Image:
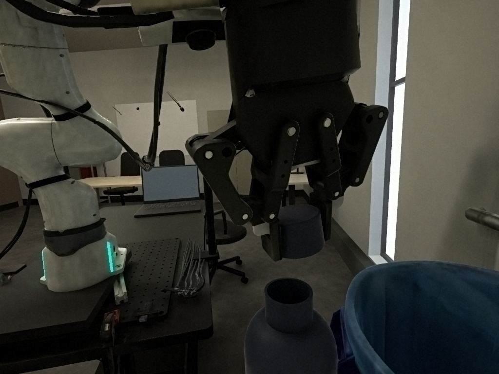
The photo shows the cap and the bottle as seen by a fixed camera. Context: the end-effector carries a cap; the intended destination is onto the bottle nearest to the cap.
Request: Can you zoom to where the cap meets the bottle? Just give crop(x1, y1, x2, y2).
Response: crop(230, 170, 380, 320)
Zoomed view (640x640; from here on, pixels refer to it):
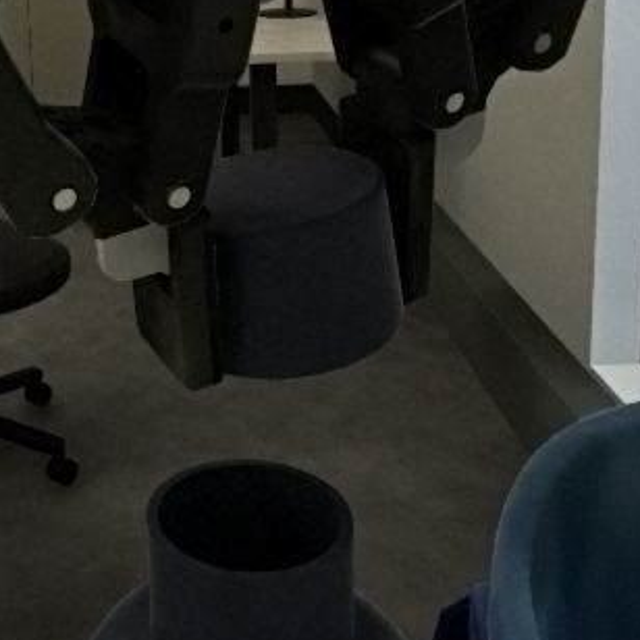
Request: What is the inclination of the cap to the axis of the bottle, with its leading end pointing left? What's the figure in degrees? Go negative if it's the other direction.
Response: -9
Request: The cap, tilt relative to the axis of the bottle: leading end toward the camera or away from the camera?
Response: Away
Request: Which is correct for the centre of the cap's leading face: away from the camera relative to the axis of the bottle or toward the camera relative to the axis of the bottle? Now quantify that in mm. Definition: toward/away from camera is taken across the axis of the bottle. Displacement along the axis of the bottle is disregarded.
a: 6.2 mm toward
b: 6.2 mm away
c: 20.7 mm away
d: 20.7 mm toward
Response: c
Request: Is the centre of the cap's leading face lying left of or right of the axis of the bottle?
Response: Right
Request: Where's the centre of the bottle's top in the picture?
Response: (248, 513)
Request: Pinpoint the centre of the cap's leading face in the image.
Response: (290, 322)
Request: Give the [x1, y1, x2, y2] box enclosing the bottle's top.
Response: [146, 459, 353, 580]
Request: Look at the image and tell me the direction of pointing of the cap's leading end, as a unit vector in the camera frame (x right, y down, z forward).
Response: [0.21, 0.95, 0.23]
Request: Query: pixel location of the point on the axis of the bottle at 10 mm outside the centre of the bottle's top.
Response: (247, 462)
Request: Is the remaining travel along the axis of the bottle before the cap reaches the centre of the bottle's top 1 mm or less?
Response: No
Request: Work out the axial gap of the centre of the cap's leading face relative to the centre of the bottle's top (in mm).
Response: 27.4 mm
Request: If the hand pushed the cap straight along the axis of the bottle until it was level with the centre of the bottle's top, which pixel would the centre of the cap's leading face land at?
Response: (291, 454)
